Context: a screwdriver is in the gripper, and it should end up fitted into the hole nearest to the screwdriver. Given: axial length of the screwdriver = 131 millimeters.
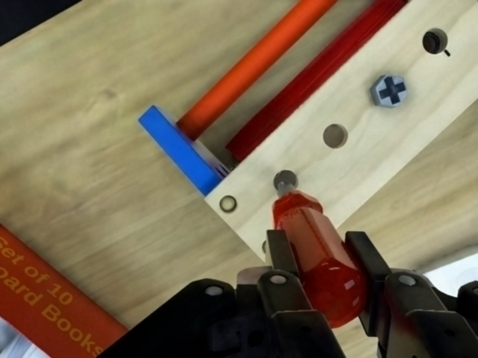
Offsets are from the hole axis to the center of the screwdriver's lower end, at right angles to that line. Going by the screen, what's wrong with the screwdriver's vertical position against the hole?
It's low

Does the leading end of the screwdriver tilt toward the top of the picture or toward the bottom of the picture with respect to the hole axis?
up

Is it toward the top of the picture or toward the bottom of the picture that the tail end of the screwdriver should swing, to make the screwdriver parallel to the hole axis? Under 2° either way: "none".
up
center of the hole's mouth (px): (286, 182)
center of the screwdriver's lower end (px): (282, 184)
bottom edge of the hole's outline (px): (285, 194)
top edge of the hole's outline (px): (286, 170)
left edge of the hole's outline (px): (273, 182)
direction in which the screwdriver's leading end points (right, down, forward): [-0.02, -0.26, 0.96]
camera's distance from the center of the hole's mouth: 27.0 cm
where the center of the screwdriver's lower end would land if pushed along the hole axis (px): (282, 184)
